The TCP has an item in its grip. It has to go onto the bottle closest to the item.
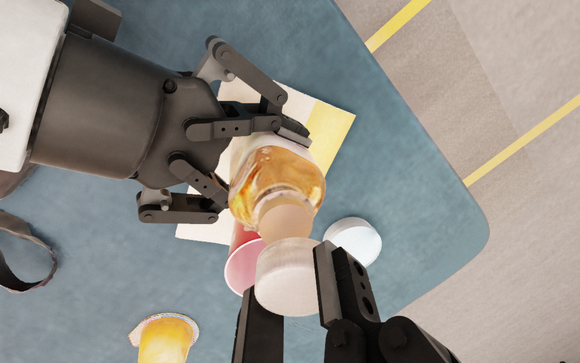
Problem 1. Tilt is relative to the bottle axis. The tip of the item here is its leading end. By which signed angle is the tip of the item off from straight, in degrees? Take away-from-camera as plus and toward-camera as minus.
-6.8°
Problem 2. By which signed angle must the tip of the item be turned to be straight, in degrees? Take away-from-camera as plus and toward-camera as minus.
+6.8°
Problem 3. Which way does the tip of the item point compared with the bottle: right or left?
Right
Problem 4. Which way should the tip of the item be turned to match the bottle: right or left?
Left
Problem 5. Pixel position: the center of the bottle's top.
[286, 227]
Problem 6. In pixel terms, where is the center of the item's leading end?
[295, 264]
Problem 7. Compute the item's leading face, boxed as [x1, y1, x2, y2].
[256, 236, 334, 287]
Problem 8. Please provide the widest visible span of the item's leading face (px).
78
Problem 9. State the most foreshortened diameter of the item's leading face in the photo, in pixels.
50
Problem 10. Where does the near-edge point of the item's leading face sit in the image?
[288, 237]
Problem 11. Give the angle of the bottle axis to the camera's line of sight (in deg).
37.2
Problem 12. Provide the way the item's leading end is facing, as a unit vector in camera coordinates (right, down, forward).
[-0.02, -0.59, 0.81]
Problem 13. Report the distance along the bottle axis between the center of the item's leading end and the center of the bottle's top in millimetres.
30.5 mm
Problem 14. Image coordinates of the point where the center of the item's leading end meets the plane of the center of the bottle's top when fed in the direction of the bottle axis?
[286, 227]
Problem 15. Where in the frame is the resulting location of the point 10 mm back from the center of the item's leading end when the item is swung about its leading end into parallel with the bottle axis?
[299, 279]
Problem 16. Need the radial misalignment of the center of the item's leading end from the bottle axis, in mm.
0.1
